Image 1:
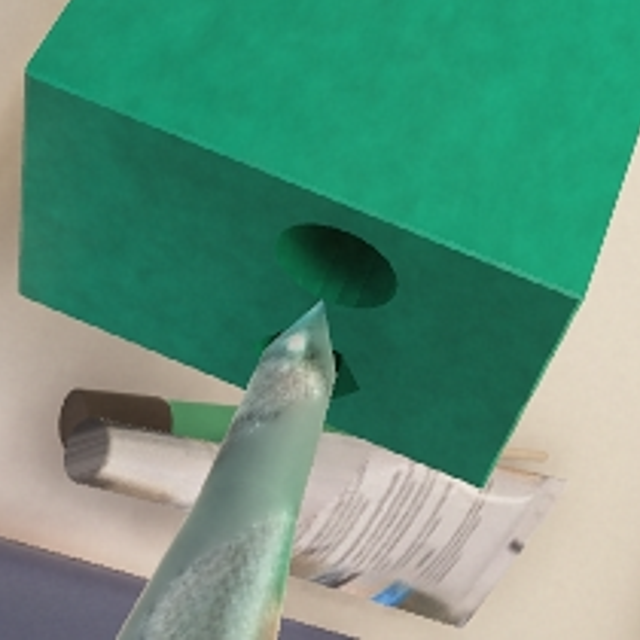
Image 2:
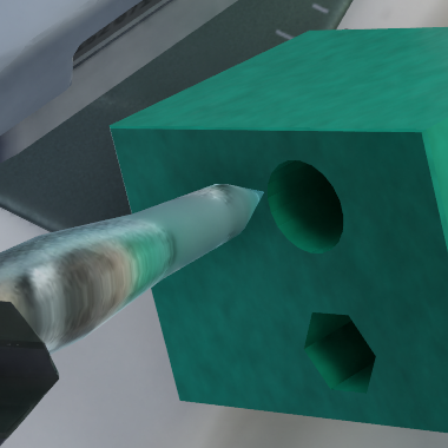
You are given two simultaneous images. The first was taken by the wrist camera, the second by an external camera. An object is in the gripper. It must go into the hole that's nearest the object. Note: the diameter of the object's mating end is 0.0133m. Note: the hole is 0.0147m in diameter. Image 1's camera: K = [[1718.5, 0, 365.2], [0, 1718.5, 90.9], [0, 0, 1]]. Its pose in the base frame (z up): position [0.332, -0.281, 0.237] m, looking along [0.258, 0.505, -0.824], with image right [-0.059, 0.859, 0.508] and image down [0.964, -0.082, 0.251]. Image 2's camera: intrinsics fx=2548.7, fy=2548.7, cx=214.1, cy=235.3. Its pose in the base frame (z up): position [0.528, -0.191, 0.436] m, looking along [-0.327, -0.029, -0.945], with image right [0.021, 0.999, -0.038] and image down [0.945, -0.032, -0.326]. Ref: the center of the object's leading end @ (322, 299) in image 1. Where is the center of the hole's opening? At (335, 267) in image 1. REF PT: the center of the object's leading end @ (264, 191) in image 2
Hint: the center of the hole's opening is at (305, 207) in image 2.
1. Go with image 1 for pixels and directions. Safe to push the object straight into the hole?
Not yet. Tilt the object's rear end 4 deg left and 4 deg away from the camera, pivoting on its leading end. Move the object 0.0054 m away from the camera. Then guide it straight in.
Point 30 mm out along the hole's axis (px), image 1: (233, 492)
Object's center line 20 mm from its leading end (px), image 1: (267, 454)
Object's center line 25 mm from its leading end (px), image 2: (152, 244)
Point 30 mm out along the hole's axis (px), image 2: (166, 282)
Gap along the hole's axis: 0.0079 m
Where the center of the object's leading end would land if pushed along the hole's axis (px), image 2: (299, 173)
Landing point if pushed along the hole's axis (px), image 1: (348, 243)
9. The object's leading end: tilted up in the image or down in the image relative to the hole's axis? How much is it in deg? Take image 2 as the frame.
2 deg down
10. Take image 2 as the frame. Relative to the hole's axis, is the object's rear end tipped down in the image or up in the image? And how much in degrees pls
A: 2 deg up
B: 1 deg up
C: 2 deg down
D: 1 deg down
A
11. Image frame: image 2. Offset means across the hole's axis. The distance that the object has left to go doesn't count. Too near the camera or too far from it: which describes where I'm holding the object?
Too near the camera.
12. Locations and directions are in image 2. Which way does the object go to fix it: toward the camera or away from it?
Away from the camera, 2.5 mm.
